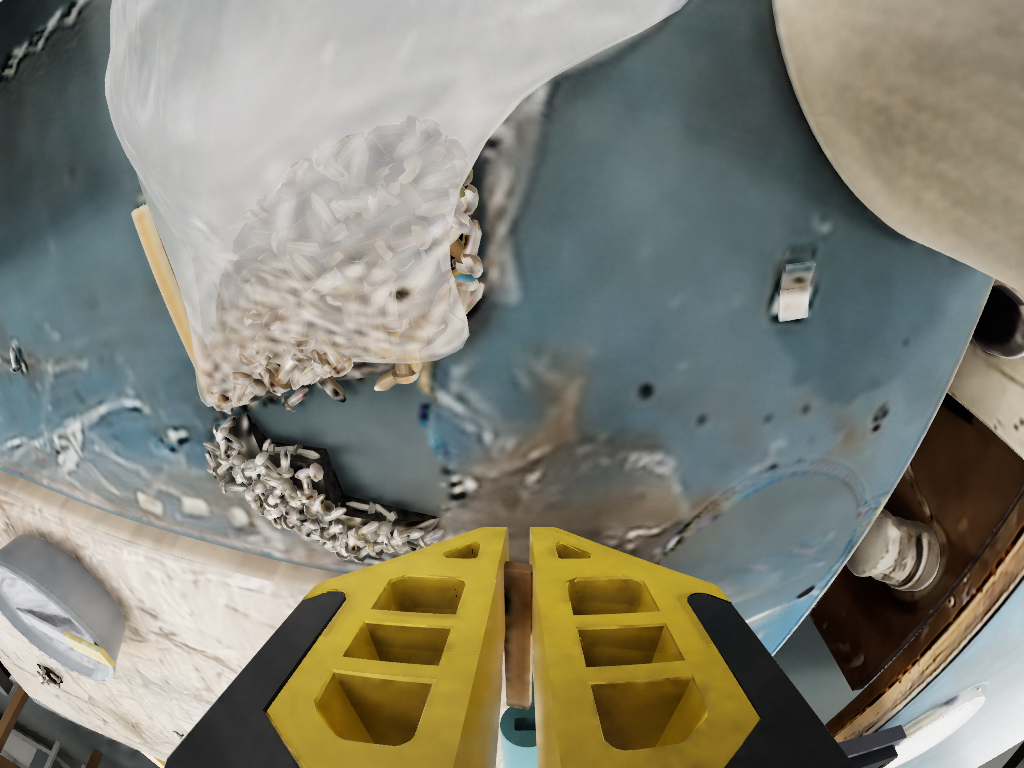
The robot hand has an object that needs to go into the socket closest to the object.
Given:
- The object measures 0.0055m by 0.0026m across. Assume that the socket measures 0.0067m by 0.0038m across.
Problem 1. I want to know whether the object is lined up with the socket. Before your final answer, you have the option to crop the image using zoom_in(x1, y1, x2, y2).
zoom_in(450, 618, 600, 768)
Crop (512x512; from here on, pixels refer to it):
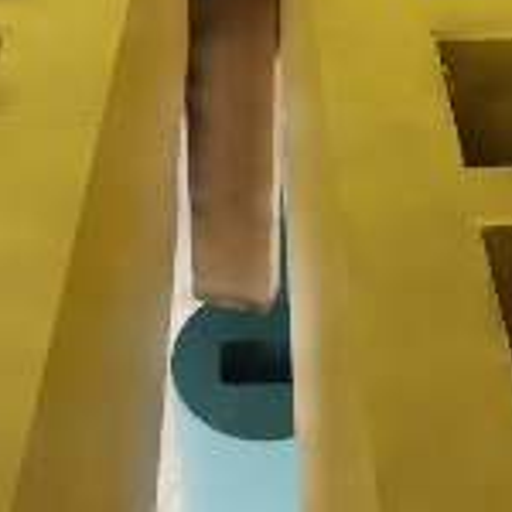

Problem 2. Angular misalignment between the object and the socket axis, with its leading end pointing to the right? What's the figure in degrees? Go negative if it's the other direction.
0

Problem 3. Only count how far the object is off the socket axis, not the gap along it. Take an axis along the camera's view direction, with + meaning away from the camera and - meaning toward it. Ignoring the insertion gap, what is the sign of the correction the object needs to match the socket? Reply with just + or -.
+

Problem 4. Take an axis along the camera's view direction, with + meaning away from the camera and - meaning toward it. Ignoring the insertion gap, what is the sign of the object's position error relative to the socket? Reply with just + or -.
-

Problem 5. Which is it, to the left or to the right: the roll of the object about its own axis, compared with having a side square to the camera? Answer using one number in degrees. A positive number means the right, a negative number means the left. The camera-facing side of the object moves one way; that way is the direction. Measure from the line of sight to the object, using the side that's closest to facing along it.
-13

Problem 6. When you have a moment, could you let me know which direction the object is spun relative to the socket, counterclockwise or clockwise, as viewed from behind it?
Clockwise

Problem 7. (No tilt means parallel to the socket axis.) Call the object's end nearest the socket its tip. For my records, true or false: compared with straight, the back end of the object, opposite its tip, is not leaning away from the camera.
False

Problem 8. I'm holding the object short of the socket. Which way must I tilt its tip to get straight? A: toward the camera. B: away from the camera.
B

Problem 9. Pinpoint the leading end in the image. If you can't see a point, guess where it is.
[235, 295]

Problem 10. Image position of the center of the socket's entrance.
[264, 361]

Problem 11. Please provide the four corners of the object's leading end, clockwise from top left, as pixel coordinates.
[199, 273], [280, 287], [272, 318], [190, 303]

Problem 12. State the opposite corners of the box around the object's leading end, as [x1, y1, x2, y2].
[190, 273, 280, 318]

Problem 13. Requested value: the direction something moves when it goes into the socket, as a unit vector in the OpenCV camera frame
[0.01, 0.88, 0.47]

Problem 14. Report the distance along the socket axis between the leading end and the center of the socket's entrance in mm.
13 mm

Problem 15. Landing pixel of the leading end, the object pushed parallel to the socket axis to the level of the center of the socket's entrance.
[235, 371]

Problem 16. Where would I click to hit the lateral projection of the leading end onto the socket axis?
[266, 285]

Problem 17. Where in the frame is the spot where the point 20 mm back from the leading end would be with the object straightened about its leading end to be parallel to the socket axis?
[234, 146]
